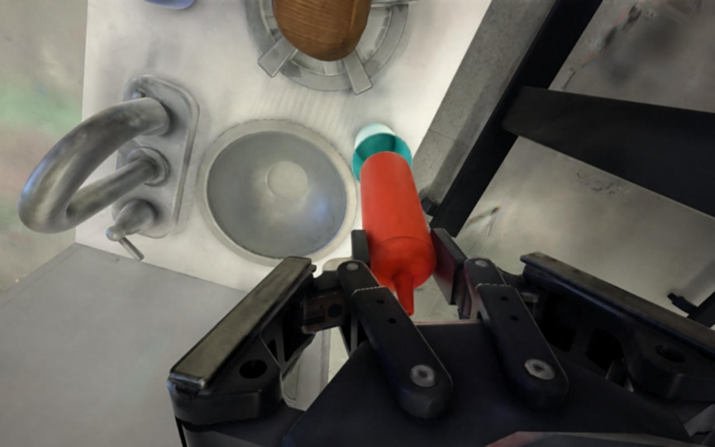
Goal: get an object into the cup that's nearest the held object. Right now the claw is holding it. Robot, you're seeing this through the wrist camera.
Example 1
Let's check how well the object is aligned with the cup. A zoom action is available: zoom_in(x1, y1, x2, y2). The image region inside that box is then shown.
zoom_in(200, 40, 520, 360)
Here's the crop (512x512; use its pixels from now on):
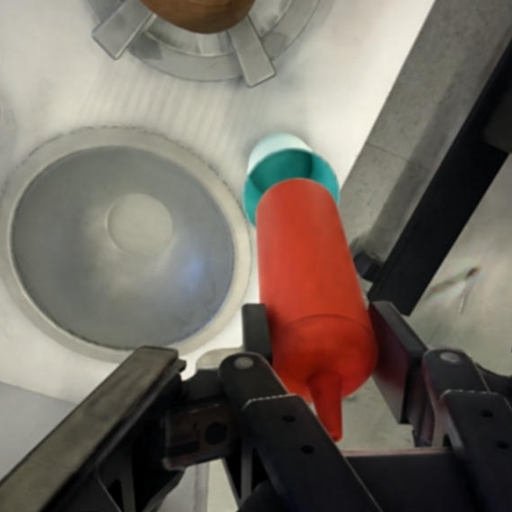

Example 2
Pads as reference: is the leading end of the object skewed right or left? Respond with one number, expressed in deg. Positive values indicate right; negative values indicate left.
1.5

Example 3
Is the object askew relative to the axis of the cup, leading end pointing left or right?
right

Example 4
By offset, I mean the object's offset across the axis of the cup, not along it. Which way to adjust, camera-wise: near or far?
Far.

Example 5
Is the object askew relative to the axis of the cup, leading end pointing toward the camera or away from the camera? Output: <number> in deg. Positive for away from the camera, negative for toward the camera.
-11.7

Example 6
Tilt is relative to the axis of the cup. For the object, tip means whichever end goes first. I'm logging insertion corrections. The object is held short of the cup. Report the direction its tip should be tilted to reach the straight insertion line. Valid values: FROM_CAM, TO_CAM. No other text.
FROM_CAM
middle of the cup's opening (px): [291, 197]
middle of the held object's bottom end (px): [295, 213]
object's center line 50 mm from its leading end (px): [308, 288]
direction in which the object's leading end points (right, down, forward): [-0.02, -0.63, 0.77]
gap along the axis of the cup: 42.2 mm
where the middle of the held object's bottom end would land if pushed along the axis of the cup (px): [286, 186]
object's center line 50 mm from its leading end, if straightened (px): [311, 260]
